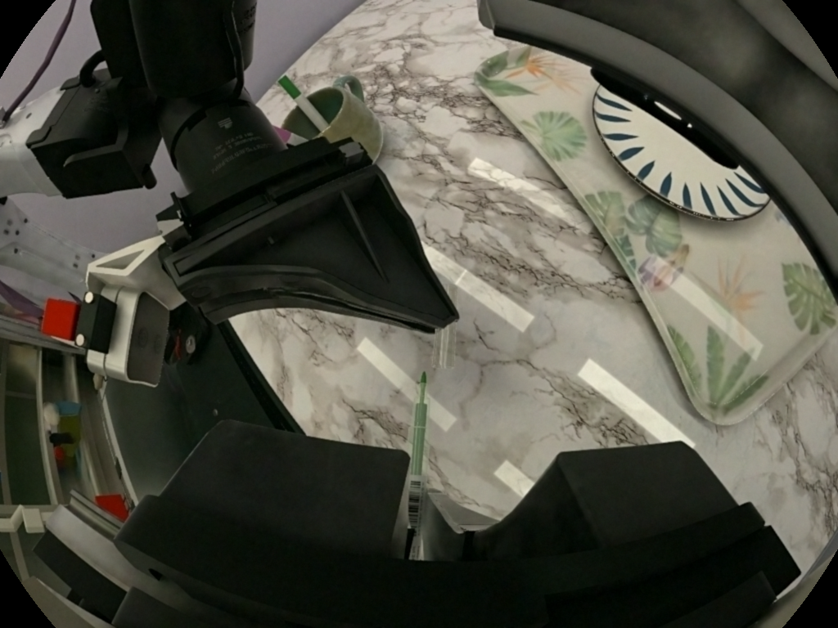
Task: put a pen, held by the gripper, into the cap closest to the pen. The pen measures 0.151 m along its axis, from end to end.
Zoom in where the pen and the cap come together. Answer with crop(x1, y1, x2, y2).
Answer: crop(380, 330, 480, 430)
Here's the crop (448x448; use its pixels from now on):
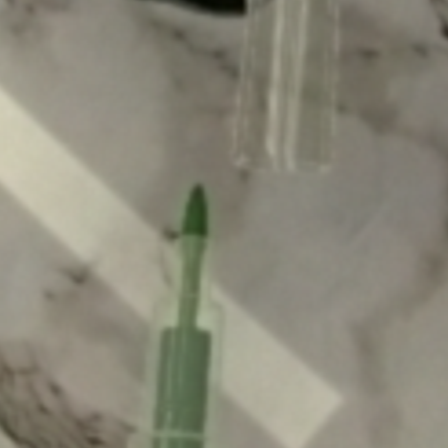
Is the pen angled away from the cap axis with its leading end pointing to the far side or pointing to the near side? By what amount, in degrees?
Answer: far side, 10 deg
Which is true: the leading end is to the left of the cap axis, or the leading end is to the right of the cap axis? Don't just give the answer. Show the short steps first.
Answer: Leading end at [198, 183], cap at [281, 165]
Gap along the axis ≈ 2.5 mm
Pushed straight in, it lands at [200, 159]
Its miss has a component of 81.0 px left
Scale that way ≈ 9.48 px/mm
Offset = 81.0 / 9.48 = 8.5 mm
Answer: left
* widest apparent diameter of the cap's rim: 80 px
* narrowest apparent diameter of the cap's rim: 12 px
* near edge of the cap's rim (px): [283, 159]
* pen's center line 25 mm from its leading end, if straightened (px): [177, 421]
